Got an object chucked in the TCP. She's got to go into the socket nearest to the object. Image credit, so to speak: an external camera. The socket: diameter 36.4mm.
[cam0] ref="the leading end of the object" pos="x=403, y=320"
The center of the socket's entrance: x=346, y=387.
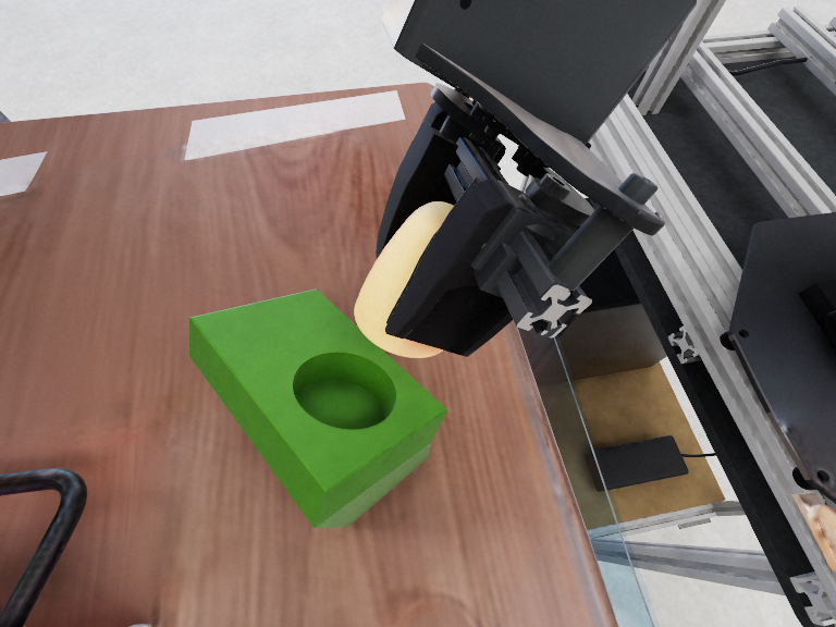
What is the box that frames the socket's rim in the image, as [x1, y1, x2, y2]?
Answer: [292, 352, 396, 429]
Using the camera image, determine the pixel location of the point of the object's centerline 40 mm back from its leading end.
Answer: x=443, y=219
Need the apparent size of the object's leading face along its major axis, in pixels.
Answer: 102 px
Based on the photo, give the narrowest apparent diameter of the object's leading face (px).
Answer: 66 px
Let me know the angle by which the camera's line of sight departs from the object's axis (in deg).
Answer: 50°
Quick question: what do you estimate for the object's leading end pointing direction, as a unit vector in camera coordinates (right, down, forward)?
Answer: [-0.30, 0.72, 0.62]
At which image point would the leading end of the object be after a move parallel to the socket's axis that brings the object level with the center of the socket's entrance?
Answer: x=383, y=375
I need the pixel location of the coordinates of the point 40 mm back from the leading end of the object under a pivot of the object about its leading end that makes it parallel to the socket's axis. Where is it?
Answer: x=442, y=213
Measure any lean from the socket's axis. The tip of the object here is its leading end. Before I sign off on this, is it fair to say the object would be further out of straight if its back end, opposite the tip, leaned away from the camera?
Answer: No
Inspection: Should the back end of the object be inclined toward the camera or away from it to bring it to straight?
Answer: The back end should be inclined 7° away from the camera.
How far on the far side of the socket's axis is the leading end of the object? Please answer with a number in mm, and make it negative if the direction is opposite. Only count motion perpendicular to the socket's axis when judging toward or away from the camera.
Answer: 11
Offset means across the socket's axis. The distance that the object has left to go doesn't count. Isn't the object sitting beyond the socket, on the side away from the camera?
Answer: Yes
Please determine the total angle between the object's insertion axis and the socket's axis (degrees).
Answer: 7°
